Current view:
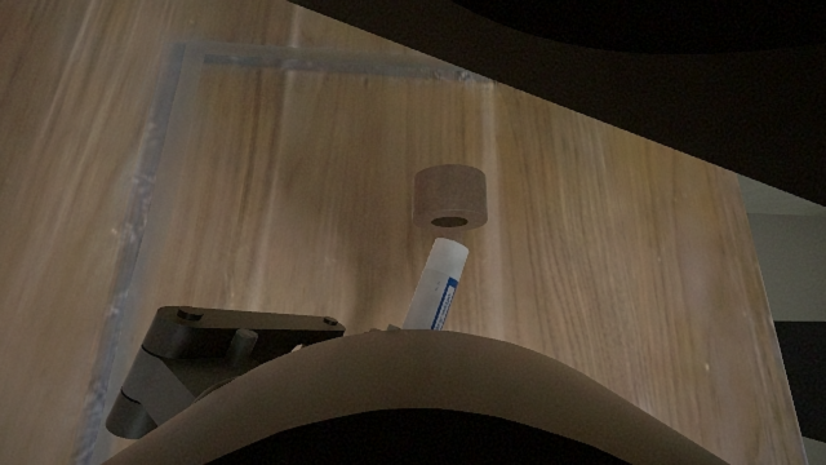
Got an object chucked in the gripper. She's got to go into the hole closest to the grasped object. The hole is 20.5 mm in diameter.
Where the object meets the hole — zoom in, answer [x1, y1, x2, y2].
[360, 160, 560, 360]
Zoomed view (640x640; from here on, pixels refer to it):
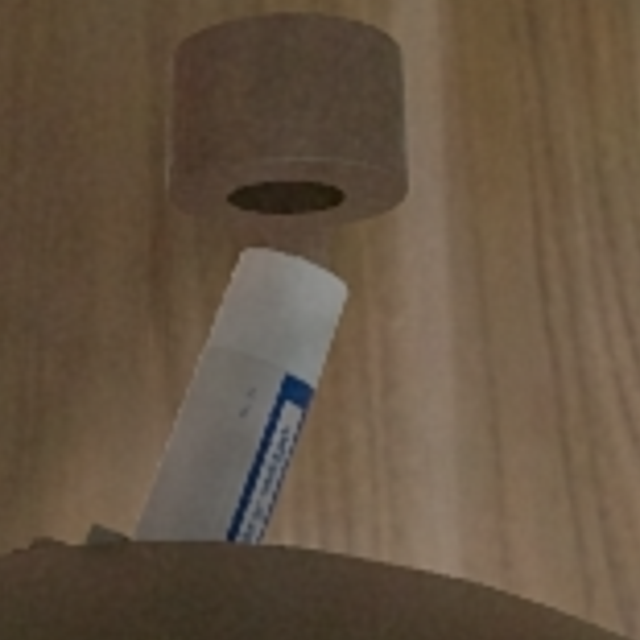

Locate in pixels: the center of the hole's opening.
(286, 198)

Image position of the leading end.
(294, 272)

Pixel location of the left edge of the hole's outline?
(227, 199)

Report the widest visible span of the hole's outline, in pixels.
118

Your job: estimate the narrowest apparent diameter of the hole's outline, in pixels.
34

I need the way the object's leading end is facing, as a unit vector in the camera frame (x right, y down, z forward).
[0.36, -0.90, 0.26]

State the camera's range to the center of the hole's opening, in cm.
18.6 cm

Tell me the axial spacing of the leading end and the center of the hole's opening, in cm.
1.56

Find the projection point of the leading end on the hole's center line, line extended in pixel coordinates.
(287, 286)

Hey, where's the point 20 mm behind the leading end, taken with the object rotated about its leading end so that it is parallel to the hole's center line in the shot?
(296, 397)

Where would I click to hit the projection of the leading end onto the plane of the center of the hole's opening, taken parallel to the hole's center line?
(293, 179)

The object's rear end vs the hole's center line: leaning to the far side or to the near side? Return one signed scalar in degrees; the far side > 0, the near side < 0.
-3

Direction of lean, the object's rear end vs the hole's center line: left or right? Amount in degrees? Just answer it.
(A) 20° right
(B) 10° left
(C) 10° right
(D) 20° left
D

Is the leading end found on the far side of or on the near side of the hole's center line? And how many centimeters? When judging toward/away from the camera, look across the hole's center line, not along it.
Can't tell exactly from this view: somewhere between 1.40 cm to the near side and 0.30 cm to the near side. I'd look again from closer, or from another side.
